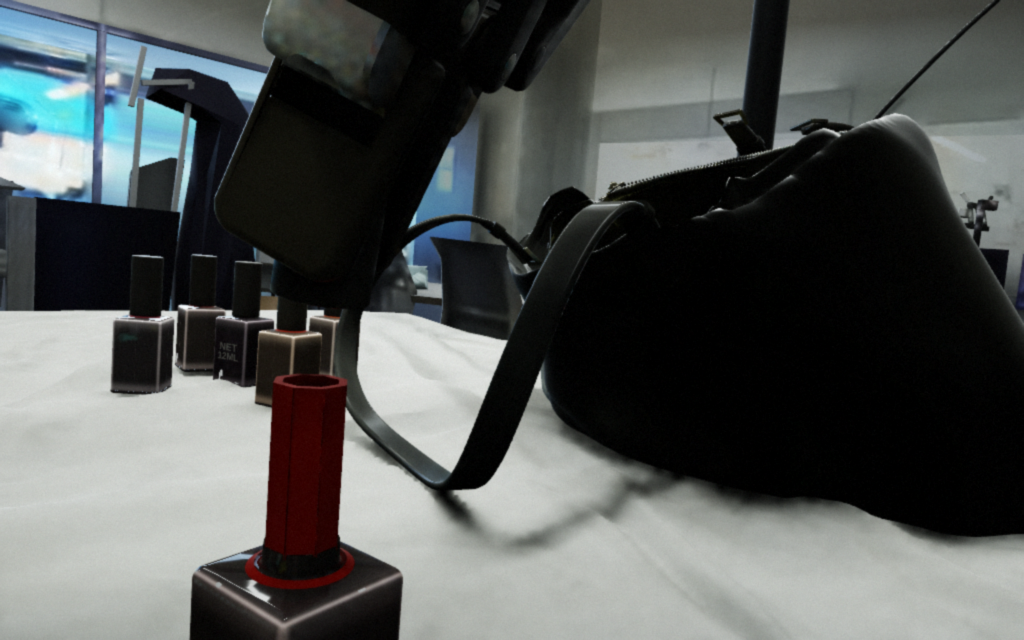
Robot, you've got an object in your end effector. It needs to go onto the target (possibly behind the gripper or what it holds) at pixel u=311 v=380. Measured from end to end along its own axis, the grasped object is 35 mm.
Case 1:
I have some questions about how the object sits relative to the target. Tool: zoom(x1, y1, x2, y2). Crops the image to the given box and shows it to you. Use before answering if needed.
zoom(240, 270, 390, 420)
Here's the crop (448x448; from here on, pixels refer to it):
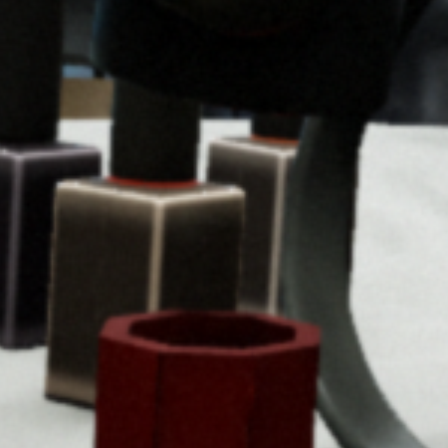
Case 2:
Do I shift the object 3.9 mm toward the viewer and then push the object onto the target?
Not yet. Tilt the object's upper end 5° to the left and 6° away from the viewer, pivoting on its bottom. Then make that move, and slide it straight on.
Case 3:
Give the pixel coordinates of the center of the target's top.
[212, 330]
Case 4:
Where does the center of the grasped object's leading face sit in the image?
[240, 82]
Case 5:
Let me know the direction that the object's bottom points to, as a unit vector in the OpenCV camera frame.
[-0.20, 0.96, 0.17]
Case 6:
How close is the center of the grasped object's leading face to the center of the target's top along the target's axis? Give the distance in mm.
13.9 mm
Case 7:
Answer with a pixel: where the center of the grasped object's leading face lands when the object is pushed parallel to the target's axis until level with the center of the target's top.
[224, 317]
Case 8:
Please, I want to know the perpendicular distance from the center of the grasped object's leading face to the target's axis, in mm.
3.9
